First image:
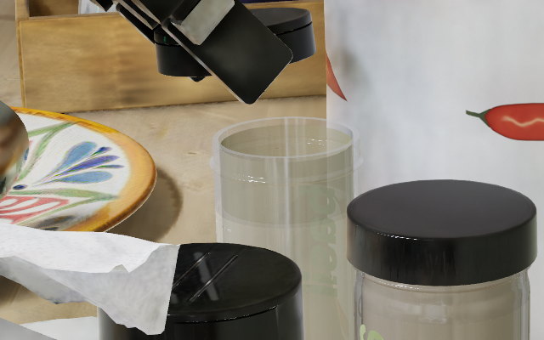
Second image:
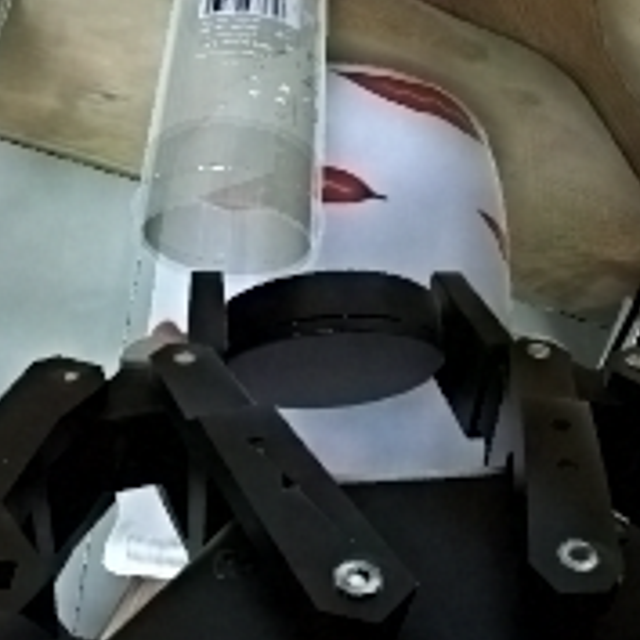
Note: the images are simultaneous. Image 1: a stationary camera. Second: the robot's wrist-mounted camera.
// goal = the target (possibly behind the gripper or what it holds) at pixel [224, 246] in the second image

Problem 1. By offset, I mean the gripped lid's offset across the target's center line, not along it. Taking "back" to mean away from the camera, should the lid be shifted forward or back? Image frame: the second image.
back

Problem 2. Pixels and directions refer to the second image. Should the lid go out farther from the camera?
Yes

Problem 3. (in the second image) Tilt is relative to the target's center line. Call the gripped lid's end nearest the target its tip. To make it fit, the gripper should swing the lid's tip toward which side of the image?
Right

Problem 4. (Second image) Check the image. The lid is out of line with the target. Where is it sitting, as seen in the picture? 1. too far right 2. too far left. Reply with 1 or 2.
1

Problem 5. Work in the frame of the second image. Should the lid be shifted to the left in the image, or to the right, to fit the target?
It should be shifted to the left.

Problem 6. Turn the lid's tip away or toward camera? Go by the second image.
toward

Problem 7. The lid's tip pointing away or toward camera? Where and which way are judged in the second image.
away
